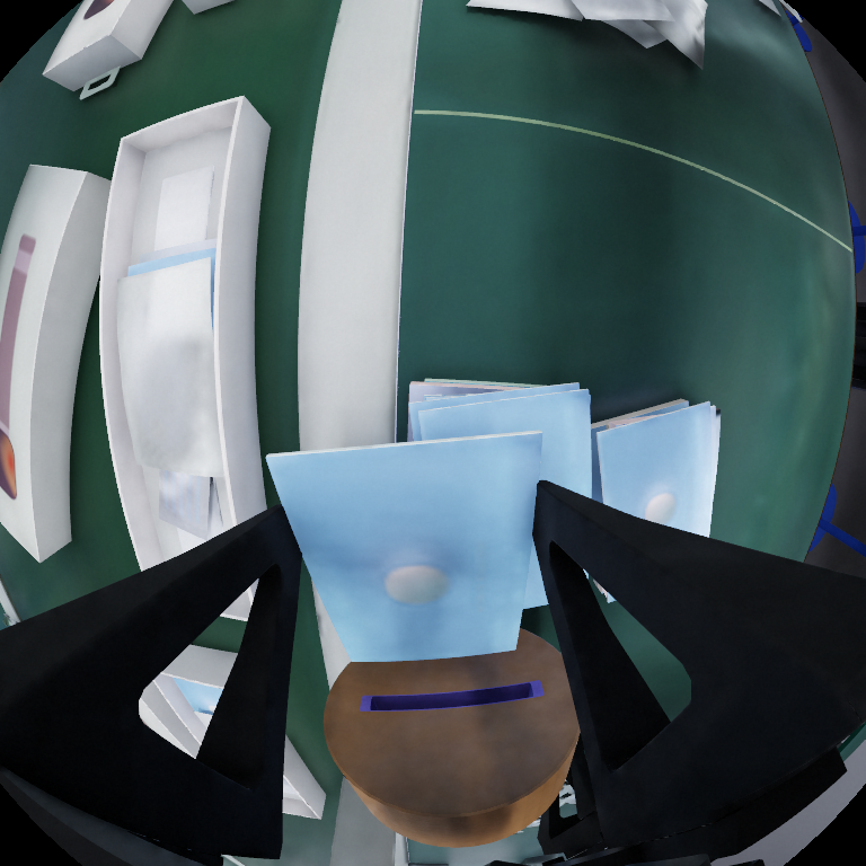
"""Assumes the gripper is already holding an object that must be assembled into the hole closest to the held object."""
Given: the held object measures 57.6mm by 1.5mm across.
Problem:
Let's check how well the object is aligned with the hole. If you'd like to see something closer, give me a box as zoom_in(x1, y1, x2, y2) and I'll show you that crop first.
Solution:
zoom_in(140, 356, 650, 866)
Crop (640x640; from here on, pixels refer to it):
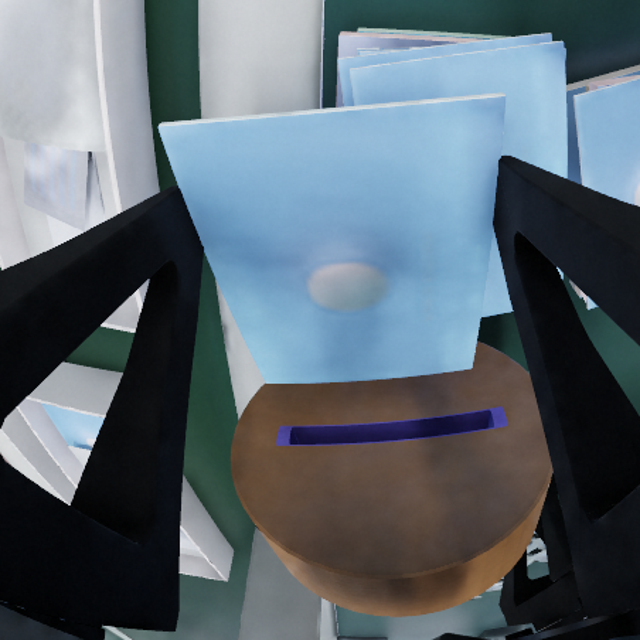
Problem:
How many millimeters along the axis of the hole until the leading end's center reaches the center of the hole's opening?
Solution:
27.2 mm
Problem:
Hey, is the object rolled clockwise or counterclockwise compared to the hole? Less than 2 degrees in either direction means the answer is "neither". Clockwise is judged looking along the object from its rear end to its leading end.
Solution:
neither
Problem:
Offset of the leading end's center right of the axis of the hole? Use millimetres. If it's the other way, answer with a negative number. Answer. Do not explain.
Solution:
-3.8
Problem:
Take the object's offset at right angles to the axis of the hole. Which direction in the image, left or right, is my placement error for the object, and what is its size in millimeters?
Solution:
Left, 3.8 mm
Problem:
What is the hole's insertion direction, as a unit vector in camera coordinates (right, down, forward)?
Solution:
[0.12, 0.96, 0.24]
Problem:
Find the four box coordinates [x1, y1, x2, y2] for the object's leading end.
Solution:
[266, 366, 472, 384]
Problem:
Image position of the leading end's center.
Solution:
(368, 378)
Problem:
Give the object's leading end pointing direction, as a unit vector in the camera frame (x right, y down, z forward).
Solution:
[0.08, 0.87, 0.48]
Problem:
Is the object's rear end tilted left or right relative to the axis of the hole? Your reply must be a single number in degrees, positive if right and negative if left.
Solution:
1
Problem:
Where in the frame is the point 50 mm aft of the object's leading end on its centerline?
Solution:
(349, 264)
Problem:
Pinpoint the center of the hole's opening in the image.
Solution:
(390, 431)
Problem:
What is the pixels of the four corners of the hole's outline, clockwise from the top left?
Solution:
(291, 426), (490, 409), (495, 427), (288, 444)
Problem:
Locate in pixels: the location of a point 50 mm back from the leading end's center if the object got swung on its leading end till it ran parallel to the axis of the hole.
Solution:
(342, 227)
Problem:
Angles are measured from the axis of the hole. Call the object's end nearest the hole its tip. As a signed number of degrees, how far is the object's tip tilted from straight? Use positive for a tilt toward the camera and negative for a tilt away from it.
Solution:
-15°
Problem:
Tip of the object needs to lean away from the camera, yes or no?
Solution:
No
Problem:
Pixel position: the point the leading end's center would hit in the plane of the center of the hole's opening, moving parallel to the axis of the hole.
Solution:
(378, 432)
